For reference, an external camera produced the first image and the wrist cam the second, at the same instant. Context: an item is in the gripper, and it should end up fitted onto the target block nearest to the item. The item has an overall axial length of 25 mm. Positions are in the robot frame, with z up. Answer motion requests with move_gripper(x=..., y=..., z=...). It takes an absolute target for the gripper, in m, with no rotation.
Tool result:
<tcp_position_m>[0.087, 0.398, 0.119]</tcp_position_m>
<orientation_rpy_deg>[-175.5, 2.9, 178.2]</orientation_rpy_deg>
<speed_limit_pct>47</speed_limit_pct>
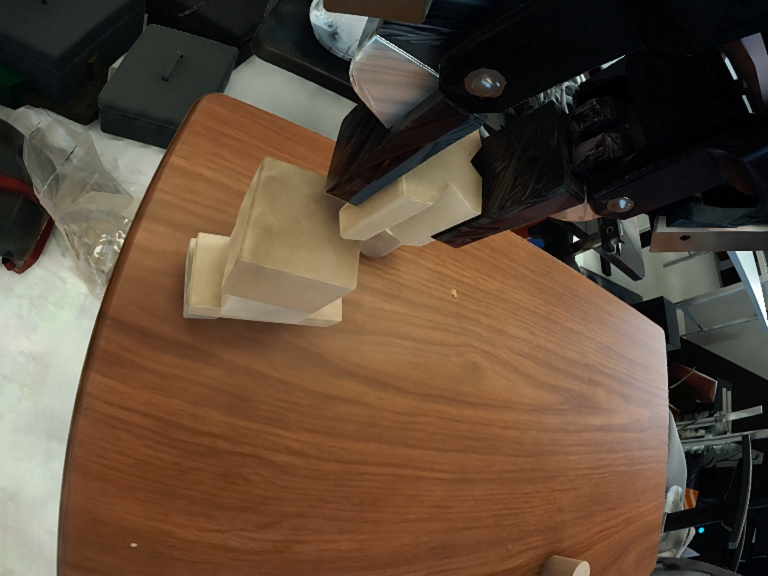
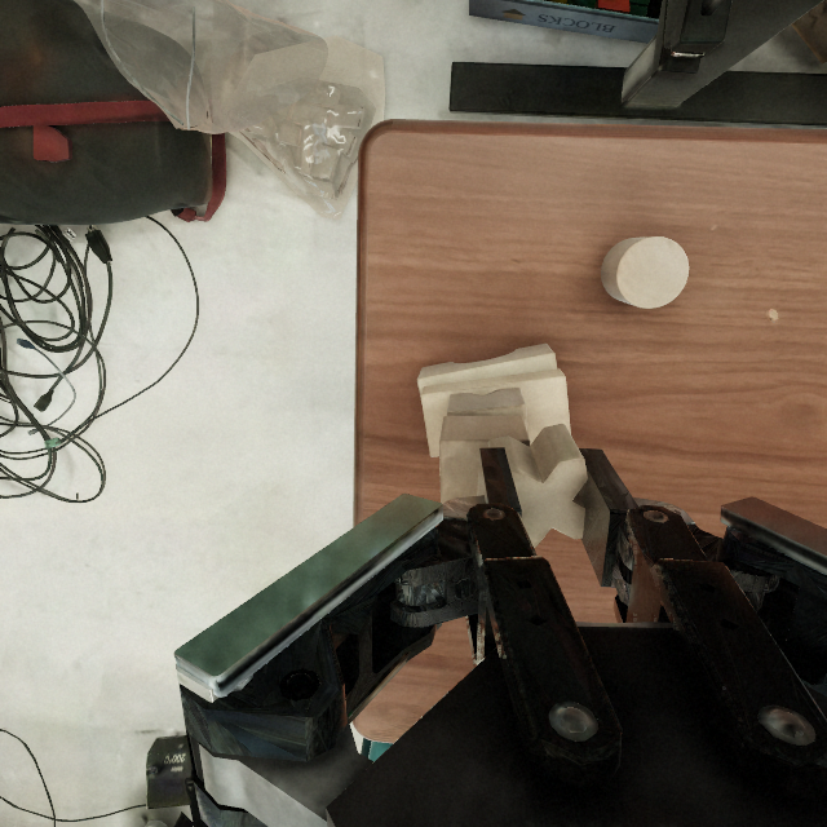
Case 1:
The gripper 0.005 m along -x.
move_gripper(x=0.082, y=0.398, z=0.119)
